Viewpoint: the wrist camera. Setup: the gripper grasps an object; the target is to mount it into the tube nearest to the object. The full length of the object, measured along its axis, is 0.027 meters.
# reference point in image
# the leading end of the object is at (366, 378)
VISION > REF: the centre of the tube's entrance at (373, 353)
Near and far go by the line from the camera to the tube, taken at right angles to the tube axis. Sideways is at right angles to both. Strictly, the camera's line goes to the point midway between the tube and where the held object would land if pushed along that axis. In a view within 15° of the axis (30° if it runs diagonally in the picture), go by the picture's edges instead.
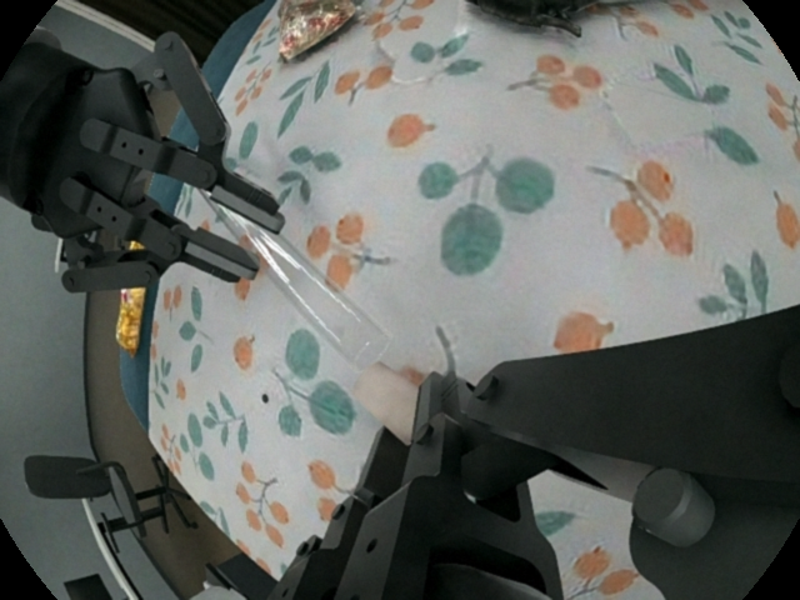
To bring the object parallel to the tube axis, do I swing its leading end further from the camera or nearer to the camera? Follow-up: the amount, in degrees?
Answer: 0°
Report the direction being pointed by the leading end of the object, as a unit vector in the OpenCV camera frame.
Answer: [-0.77, -0.53, 0.36]
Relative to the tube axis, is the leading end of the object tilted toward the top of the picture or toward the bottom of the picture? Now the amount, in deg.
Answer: Down, 5°
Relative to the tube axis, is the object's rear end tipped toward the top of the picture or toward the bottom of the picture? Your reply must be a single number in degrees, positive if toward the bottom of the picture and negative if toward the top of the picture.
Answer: -5
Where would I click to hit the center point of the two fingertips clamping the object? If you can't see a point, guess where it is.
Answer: (427, 426)
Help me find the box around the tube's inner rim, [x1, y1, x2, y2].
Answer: [356, 335, 390, 370]
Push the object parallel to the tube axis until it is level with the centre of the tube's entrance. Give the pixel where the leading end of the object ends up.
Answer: (357, 369)
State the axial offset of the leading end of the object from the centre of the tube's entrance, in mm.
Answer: 4.6 mm
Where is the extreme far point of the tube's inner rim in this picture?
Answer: (378, 358)
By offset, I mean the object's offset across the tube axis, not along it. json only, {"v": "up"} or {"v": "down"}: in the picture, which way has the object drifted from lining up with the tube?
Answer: {"v": "down"}
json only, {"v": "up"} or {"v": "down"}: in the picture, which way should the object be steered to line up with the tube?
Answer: {"v": "up"}
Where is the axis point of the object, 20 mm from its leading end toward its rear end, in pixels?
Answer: (409, 412)
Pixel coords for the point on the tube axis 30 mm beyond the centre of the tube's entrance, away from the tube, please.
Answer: (434, 408)
